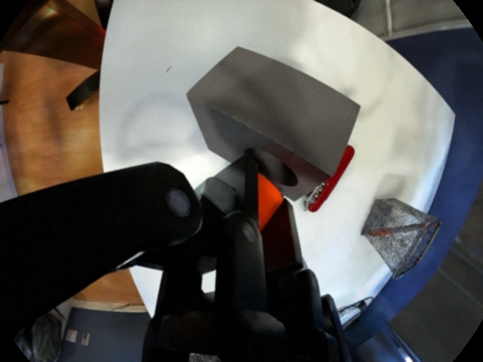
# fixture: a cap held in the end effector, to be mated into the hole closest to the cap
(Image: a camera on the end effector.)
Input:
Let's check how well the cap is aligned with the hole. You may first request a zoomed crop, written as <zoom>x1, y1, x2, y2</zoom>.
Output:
<zoom>220, 120, 340, 240</zoom>
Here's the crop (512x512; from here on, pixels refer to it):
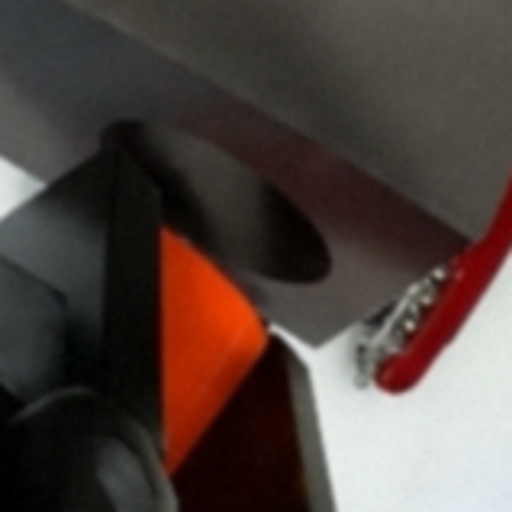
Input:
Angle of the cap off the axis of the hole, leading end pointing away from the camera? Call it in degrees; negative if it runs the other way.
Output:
2
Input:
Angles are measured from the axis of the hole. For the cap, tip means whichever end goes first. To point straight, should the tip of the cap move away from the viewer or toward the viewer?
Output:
toward
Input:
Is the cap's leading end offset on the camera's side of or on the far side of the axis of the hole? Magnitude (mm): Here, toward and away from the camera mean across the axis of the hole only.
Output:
far side, 10 mm
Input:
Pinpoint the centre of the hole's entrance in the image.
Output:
(211, 207)
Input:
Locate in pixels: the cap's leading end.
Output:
(168, 277)
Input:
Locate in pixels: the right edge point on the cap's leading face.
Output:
(262, 349)
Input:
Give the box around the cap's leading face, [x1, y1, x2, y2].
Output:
[73, 196, 267, 351]
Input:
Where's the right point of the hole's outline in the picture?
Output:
(323, 279)
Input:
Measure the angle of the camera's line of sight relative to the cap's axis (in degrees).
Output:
74°
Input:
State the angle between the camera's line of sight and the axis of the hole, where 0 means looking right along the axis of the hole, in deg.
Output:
70°
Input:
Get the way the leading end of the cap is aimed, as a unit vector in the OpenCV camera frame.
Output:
[0.61, -0.76, 0.24]
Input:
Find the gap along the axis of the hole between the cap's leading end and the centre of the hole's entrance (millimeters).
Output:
6 mm
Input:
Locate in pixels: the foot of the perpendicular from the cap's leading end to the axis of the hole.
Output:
(180, 257)
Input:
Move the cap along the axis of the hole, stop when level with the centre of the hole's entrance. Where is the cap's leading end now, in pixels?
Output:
(196, 232)
